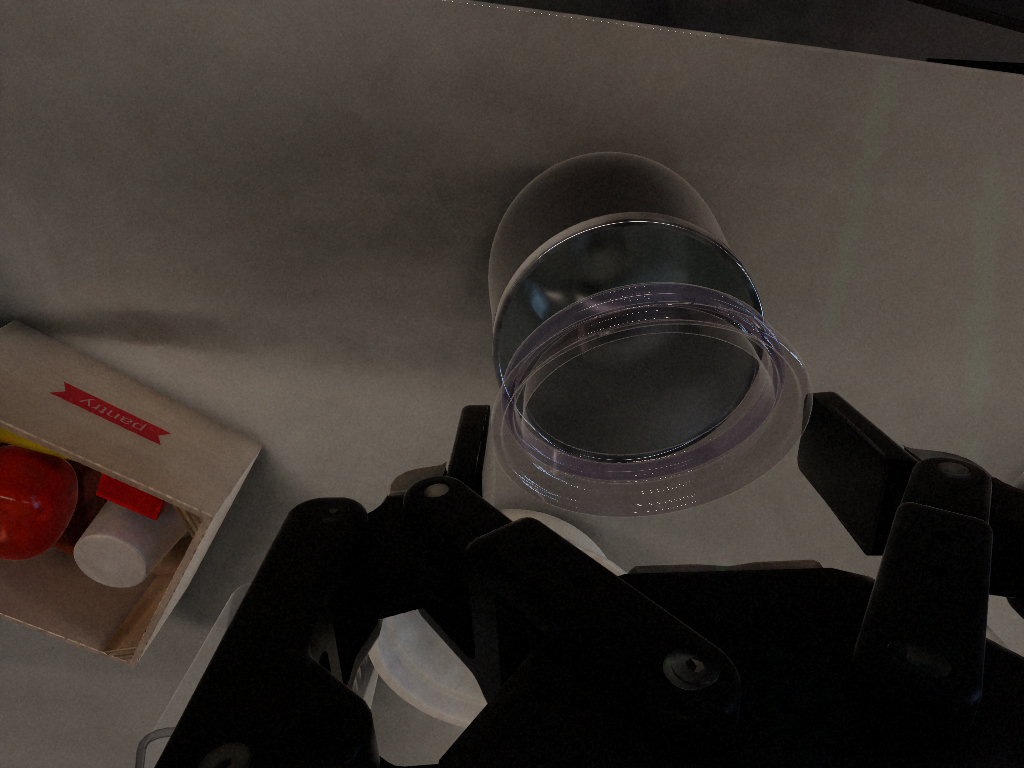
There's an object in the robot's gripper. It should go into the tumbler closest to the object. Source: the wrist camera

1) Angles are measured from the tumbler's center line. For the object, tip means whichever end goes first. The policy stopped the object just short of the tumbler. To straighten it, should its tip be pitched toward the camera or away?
Its tip should be pitched away from the camera.

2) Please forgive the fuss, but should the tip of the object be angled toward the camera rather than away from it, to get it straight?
No
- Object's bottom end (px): x=637, y=384
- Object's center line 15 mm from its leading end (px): x=646, y=428
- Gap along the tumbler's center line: 18.2 mm
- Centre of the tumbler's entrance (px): x=626, y=354

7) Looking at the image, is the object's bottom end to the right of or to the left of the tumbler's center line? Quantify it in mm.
Right, 0.4 mm

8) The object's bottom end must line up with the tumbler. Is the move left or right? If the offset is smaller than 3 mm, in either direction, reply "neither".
neither
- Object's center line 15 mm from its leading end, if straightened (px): x=646, y=414
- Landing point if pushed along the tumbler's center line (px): x=628, y=354
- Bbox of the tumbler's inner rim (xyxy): [498, 226, 758, 459]
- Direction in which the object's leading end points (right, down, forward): [-0.02, -0.73, 0.68]
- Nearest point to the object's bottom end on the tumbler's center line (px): x=635, y=384
